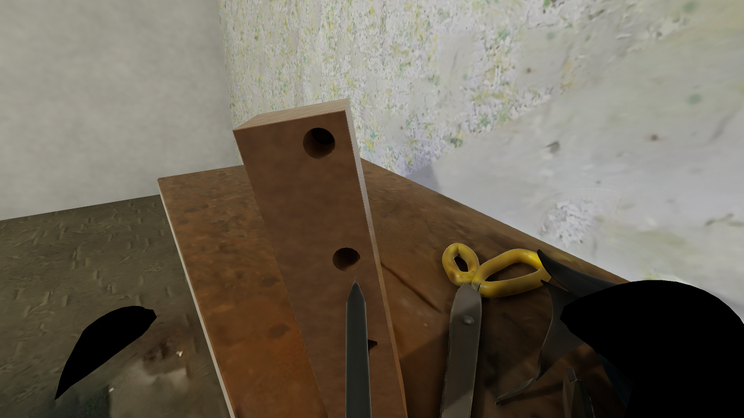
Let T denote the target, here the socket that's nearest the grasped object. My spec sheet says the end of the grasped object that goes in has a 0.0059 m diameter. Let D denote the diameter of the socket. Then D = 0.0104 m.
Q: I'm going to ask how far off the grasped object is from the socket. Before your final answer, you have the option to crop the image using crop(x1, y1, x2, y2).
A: crop(280, 210, 420, 350)
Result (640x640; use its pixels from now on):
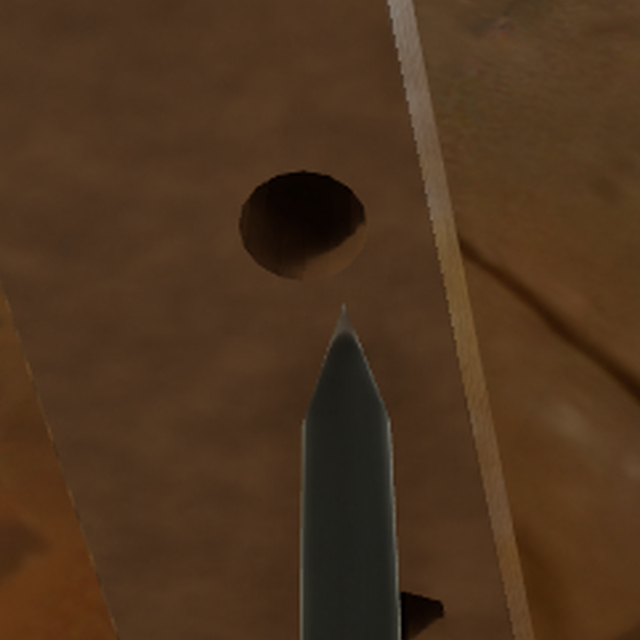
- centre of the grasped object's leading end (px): [343, 302]
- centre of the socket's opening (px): [303, 226]
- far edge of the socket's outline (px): [300, 281]
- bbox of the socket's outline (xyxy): [240, 172, 366, 279]
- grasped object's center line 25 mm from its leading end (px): [351, 587]
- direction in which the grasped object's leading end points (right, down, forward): [-0.06, -0.54, 0.84]
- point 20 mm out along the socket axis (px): [291, 379]
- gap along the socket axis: 12.9 mm
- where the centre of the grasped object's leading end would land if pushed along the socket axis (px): [346, 210]
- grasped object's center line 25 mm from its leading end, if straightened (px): [334, 544]

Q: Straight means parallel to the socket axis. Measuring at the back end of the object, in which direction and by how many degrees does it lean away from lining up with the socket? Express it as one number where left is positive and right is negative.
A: -3°

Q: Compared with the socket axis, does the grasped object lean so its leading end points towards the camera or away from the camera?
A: towards

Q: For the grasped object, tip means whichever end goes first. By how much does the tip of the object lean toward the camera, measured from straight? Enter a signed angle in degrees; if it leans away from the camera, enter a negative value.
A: 8°

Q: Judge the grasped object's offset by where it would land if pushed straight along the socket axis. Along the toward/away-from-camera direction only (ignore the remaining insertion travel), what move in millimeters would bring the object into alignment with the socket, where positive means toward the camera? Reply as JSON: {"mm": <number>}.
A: {"mm": -1.8}

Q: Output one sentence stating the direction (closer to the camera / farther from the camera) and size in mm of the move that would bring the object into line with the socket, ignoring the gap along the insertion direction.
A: Move it 1.8 mm farther from the camera.
